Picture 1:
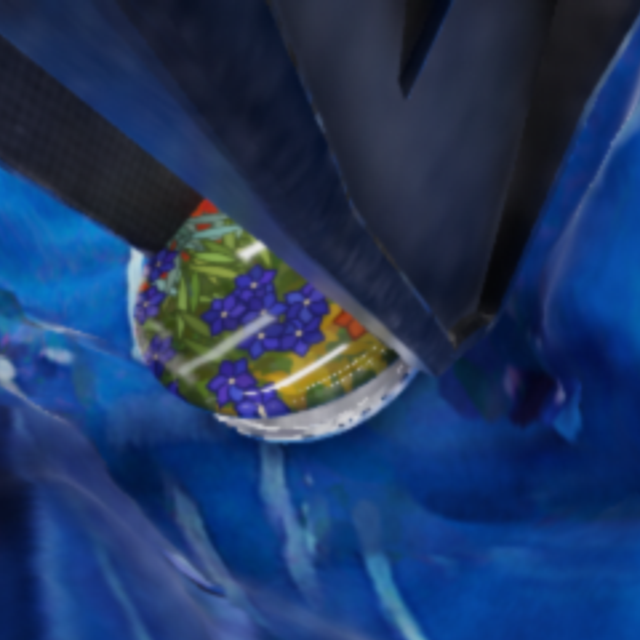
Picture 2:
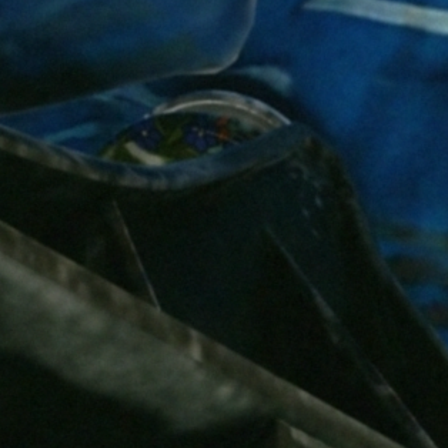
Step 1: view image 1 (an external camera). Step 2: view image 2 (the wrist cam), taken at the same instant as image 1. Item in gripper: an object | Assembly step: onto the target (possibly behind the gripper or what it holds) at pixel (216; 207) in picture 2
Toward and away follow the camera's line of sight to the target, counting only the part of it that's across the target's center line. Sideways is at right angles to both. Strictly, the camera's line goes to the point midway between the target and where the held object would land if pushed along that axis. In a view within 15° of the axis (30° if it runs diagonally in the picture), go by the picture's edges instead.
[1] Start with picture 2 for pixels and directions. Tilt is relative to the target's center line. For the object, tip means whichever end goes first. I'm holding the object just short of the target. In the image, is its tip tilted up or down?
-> Up
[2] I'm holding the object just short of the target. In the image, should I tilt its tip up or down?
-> Down
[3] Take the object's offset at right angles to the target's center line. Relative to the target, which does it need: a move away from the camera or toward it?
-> toward
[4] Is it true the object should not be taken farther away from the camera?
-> Yes
